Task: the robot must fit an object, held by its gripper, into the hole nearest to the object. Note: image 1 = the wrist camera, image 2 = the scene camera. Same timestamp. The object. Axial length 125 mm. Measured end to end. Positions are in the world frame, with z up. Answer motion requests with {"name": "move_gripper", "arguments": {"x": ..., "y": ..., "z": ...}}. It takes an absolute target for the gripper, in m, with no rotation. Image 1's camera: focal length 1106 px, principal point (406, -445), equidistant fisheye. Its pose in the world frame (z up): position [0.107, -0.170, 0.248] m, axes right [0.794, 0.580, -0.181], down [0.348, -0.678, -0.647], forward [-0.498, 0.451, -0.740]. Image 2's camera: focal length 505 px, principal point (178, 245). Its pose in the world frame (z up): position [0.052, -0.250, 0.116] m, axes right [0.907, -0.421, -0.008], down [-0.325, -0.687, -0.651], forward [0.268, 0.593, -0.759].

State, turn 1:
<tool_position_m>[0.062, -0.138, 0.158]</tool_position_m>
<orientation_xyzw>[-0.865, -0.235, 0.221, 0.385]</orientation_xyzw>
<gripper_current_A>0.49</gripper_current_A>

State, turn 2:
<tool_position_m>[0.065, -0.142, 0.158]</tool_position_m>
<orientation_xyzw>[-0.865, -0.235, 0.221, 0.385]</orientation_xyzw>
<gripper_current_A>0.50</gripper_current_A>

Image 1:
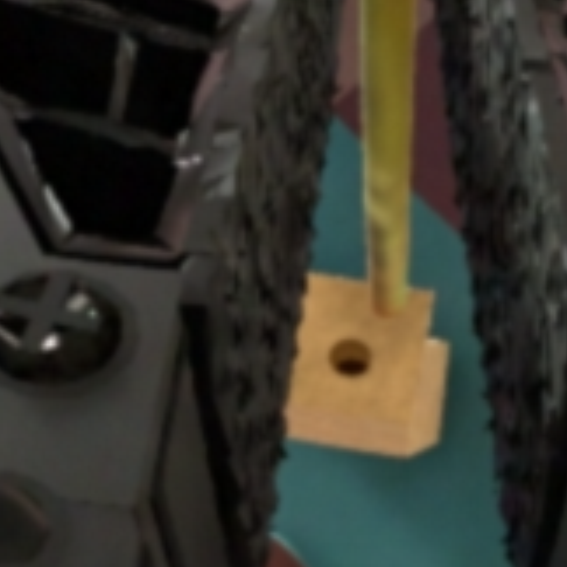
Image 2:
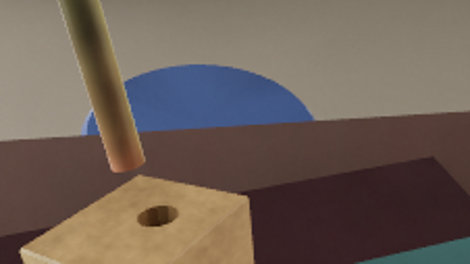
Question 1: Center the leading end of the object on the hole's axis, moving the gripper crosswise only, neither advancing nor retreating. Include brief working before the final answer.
Now at [0.065, -0.142, 0.158]
Move by [0.000, -0.010, 0.003]
x: 0.065 + 0.000 = 0.065
y: -0.142 - 0.010 = -0.152
z: 0.158 + 0.003 = 0.161
So: {"name": "move_gripper", "arguments": {"x": 0.065, "y": -0.152, "z": 0.161}}
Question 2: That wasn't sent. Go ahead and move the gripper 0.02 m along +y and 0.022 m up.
{"name": "move_gripper", "arguments": {"x": 0.065, "y": -0.122, "z": 0.180}}
